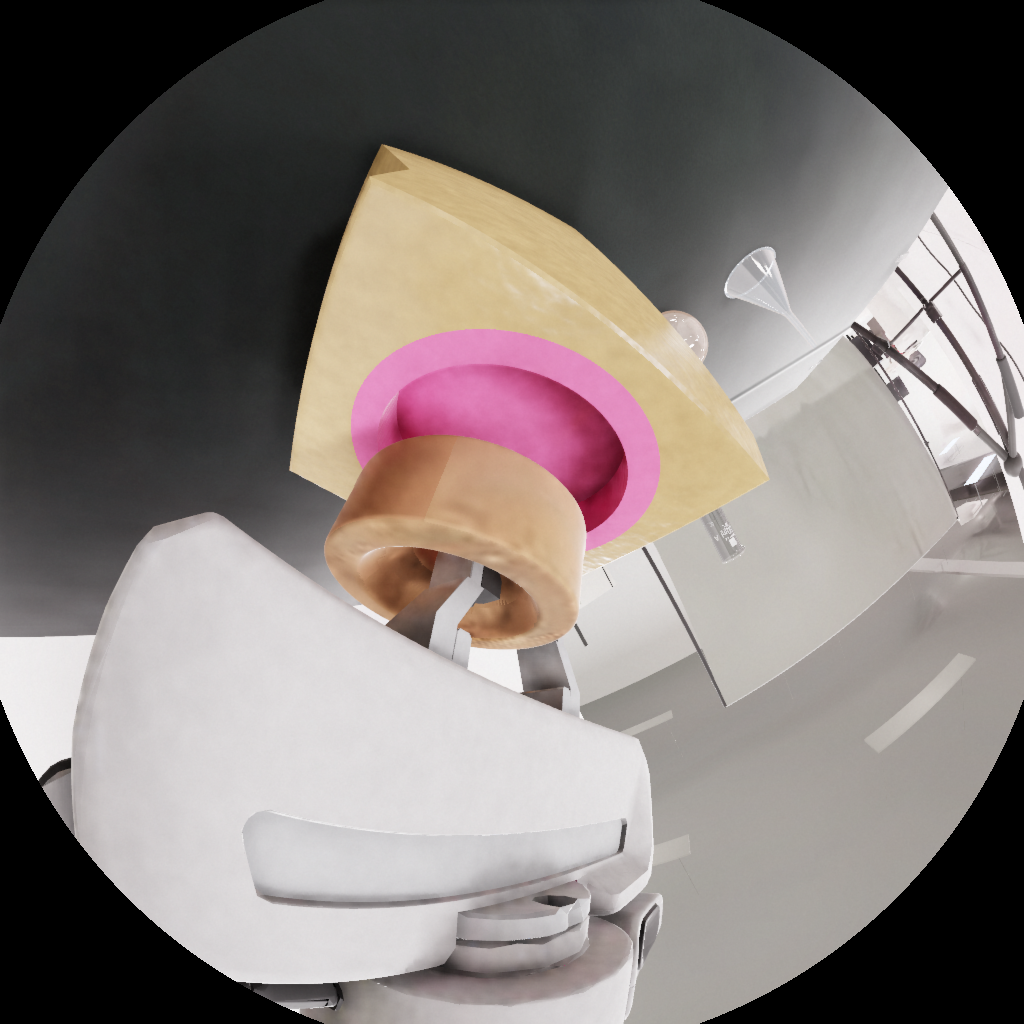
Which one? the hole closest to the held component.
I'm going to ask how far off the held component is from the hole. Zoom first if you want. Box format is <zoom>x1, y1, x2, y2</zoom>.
<zoom>210, 200, 670, 660</zoom>
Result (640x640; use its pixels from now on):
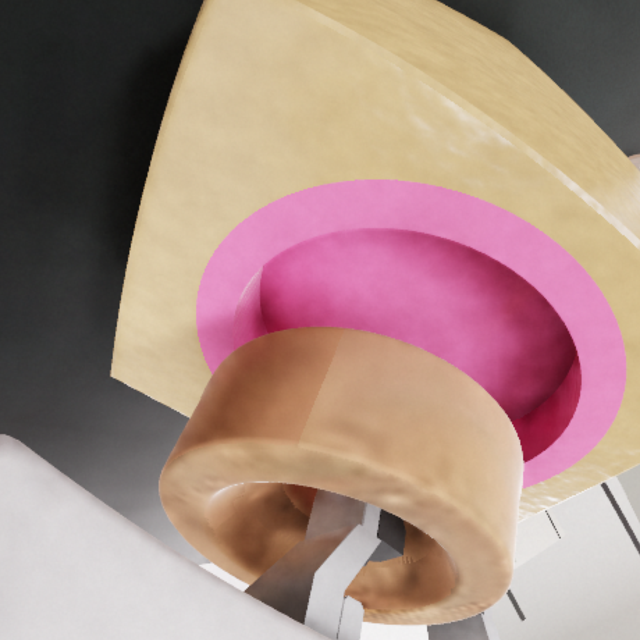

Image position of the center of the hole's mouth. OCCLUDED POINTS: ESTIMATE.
(399, 383)

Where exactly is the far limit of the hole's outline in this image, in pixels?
(372, 471)

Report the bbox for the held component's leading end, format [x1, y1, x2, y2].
[209, 322, 522, 534]

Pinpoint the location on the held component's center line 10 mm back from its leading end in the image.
(348, 485)

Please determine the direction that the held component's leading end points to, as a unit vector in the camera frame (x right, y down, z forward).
[0.17, -0.76, 0.63]

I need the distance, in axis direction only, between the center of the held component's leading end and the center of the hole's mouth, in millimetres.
13 mm

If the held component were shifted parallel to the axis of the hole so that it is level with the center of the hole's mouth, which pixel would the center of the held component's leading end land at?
(371, 411)

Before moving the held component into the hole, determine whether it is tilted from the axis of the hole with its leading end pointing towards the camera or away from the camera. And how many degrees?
away, 3°

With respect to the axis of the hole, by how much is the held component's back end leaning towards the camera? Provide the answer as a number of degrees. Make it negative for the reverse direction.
3

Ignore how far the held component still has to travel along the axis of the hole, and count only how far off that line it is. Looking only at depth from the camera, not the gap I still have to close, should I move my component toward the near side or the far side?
Toward the near side.

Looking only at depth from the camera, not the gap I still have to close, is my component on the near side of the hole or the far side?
It's on the far side.

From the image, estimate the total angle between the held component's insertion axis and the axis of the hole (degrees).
3°
